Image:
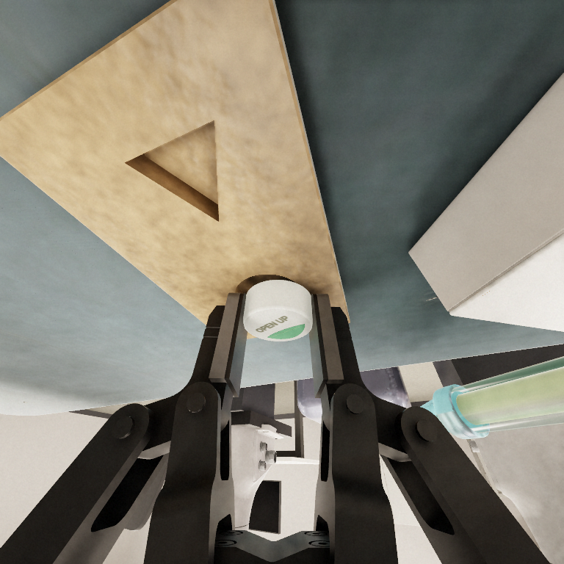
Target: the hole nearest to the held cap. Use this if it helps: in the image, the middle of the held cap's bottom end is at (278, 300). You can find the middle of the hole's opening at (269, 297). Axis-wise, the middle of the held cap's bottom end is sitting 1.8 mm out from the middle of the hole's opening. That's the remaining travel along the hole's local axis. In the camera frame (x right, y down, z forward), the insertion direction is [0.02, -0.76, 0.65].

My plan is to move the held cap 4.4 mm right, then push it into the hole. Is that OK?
Not yet. That move goes the wrong way. Shift the held cap 4.4 mm left. Then slide it straight in.
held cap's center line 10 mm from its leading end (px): (277, 319)
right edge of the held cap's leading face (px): (311, 302)
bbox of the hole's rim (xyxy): [234, 274, 304, 316]
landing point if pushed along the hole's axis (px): (278, 297)
